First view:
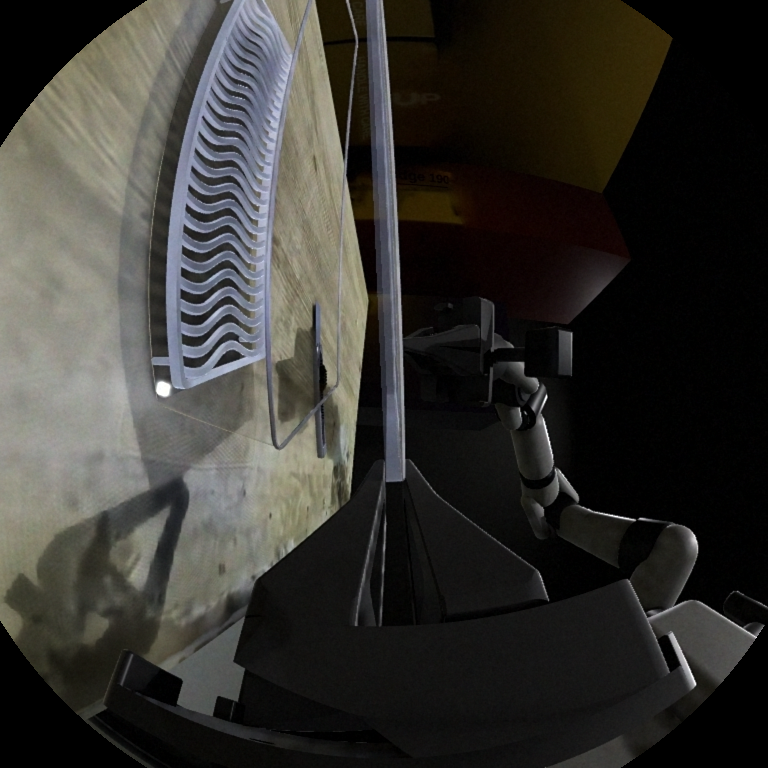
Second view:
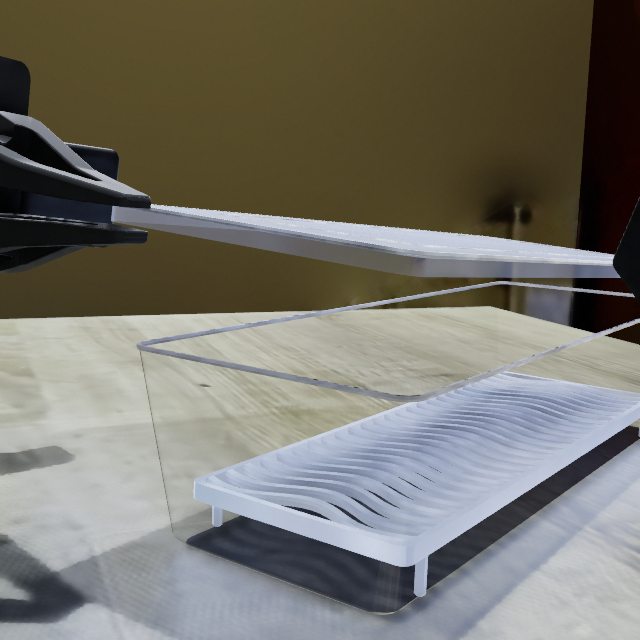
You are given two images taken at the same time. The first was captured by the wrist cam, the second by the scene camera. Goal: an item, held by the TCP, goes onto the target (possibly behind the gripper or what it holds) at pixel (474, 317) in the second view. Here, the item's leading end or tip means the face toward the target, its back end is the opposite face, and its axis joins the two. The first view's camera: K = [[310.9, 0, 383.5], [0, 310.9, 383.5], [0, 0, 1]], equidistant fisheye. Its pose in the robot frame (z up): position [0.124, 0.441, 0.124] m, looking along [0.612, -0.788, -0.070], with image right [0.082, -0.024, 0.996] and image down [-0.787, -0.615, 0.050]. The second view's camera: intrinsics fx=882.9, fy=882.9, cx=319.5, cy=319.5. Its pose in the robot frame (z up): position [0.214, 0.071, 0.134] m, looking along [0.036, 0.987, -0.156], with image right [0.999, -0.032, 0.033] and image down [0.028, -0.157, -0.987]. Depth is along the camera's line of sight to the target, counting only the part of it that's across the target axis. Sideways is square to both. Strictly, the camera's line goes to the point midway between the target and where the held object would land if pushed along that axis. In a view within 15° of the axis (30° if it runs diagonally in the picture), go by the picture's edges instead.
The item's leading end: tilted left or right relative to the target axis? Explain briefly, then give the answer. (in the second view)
Leading end at (467, 256)
10 mm back along its center line: (471, 231)
If it were straight, that would be at (469, 231)
The difference has a component of 2.4 px right
At about 2.52 px/mm, that's 2.4 / 2.52 = 1.0 mm
Its back end leans asin(1.0 / 10) = 6° that way, so its leading end points left
Final answer: left
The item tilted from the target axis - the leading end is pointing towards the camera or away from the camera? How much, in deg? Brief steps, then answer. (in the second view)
If it were straight, the item would be seen about 86° from end-on
It's seen about 87° from end-on
Its back end leans 87 - 86 = 1° away from the camera, so its leading end points towards the camera
Final answer: 1° towards
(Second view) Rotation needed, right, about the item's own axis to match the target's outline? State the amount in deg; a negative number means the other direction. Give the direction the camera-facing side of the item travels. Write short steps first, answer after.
Across its leading end, its midline runs from (354, 237) to (602, 278)
Matched to the target, that would run from (355, 237) to (601, 278)
So it's rolled about 1° right
Final answer: -1
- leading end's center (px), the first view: (374, 132)
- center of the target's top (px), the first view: (325, 137)
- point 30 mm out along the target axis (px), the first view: (386, 134)
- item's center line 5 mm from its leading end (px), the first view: (384, 131)
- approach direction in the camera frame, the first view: [-1.00, -0.05, 0.07]
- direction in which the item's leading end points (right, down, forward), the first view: [-1.00, 0.04, 0.02]
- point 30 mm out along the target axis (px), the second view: (479, 243)
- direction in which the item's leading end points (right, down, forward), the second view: [-0.13, 0.98, 0.14]
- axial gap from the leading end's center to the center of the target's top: 24.6 mm
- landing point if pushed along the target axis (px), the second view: (463, 316)
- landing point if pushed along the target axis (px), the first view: (323, 135)
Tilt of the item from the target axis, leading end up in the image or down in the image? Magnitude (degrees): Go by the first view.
1° down
